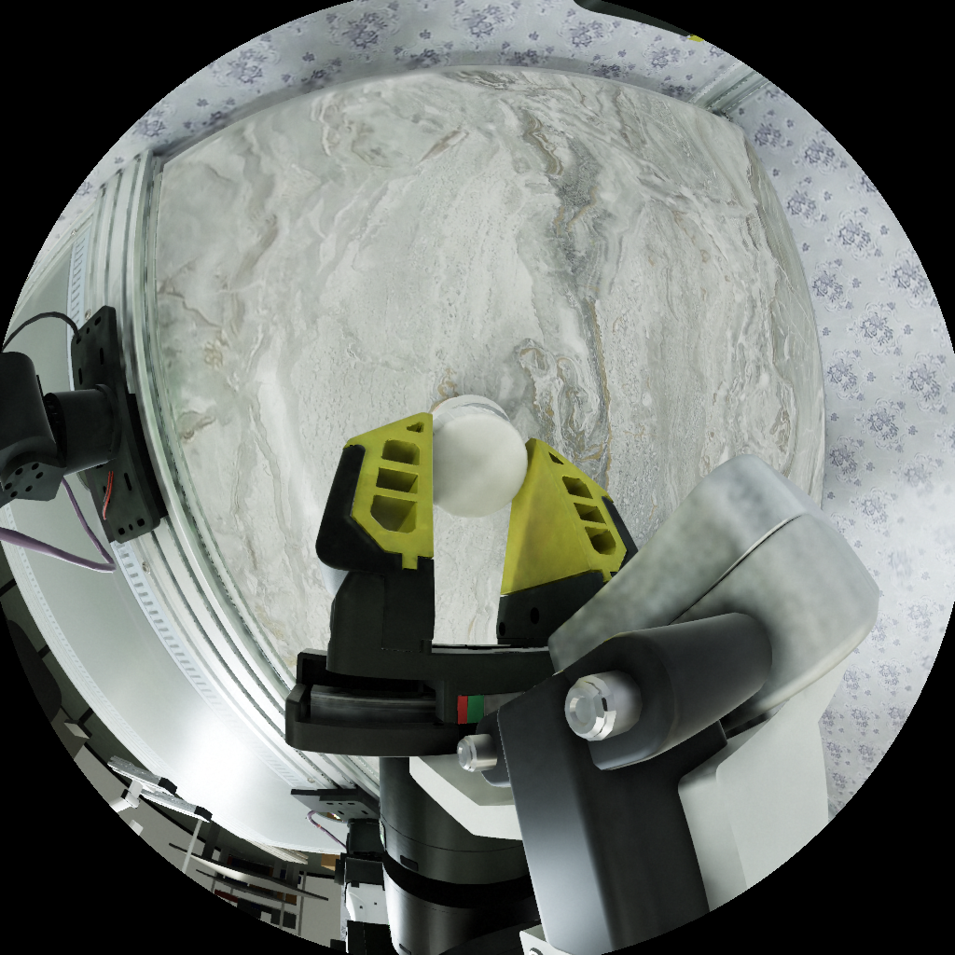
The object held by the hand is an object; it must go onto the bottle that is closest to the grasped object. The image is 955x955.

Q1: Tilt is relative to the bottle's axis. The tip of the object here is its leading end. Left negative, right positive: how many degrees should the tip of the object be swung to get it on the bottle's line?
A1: 7.3°

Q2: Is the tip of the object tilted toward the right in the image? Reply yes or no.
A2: no

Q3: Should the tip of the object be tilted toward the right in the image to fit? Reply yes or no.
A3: yes

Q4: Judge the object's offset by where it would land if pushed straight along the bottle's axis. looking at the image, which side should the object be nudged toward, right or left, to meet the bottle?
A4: right

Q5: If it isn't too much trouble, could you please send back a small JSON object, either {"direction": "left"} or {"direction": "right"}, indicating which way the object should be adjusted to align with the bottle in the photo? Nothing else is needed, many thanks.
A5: {"direction": "right"}

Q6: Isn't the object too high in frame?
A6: No

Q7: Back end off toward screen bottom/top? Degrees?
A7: Toward screen bottom, 7.4°
